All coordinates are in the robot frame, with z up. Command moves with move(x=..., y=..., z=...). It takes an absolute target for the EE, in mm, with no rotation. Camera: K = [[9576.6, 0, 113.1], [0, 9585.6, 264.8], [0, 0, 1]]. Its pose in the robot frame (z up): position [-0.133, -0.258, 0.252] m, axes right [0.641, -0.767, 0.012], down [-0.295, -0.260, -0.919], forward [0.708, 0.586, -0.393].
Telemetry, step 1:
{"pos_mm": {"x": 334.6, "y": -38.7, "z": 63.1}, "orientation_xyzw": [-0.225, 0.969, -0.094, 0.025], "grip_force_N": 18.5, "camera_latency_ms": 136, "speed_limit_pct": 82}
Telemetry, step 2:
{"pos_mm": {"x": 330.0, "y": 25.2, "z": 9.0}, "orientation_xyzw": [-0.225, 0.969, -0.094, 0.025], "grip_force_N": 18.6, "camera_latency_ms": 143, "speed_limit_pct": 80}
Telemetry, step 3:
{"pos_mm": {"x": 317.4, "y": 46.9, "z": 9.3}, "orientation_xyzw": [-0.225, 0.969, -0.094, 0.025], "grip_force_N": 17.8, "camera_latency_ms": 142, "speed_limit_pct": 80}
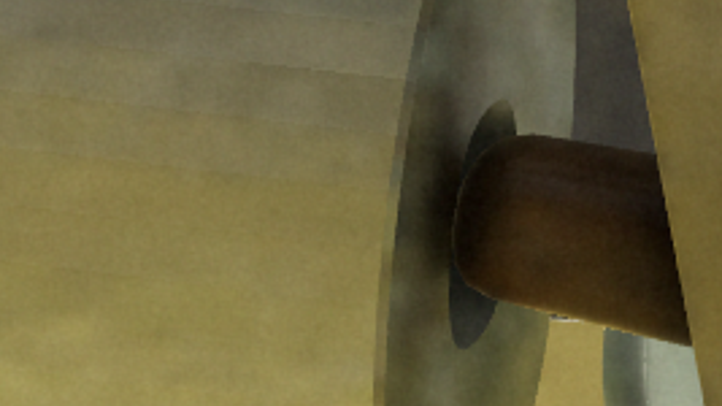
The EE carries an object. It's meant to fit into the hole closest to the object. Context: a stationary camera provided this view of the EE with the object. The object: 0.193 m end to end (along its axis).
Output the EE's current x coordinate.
317.4
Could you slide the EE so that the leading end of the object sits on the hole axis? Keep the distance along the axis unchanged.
move(x=325.0, y=50.4, z=4.7)
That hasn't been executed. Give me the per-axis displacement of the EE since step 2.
{"x": -12.6, "y": 21.7, "z": 0.3}
